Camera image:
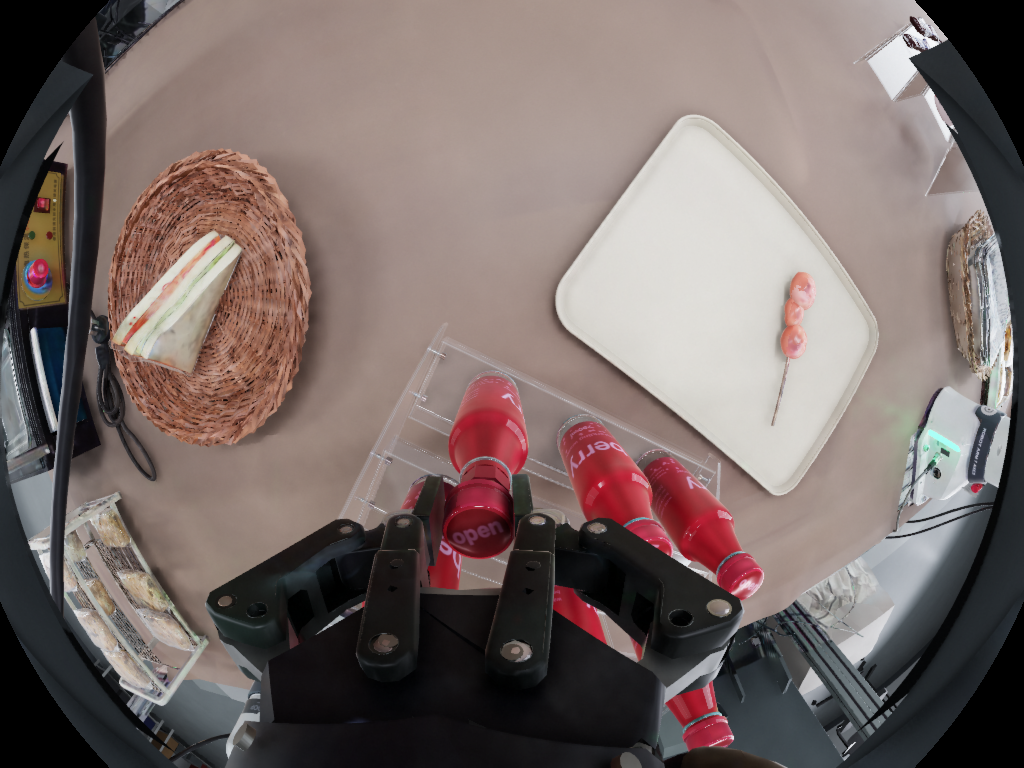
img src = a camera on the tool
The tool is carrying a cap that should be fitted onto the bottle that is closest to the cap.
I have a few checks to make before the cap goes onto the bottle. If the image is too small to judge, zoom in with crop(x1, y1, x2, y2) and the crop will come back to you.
crop(430, 440, 570, 580)
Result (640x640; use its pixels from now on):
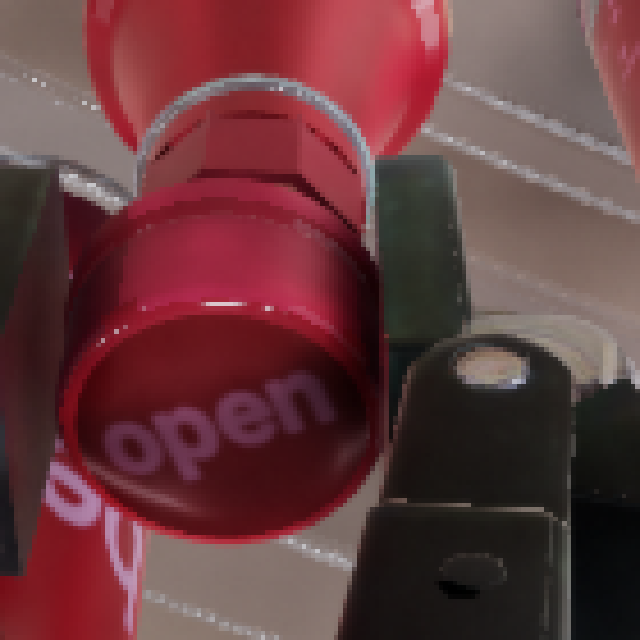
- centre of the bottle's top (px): (247, 270)
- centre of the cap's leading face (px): (227, 313)
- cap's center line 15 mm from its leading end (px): (221, 413)
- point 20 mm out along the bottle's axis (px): (239, 379)
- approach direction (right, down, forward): [-0.03, -0.21, 0.98]
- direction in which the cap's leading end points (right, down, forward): [-0.04, -0.28, 0.96]
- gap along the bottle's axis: 13.4 mm
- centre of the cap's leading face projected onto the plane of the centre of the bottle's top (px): (233, 244)
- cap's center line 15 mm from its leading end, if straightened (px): (218, 404)
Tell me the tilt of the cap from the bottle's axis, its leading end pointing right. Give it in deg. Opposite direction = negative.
-1
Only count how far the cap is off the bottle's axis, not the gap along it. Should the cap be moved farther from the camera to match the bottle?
Yes
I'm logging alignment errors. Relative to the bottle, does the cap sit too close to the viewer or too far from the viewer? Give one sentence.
It sits too close to the viewer.
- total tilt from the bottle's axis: 4°
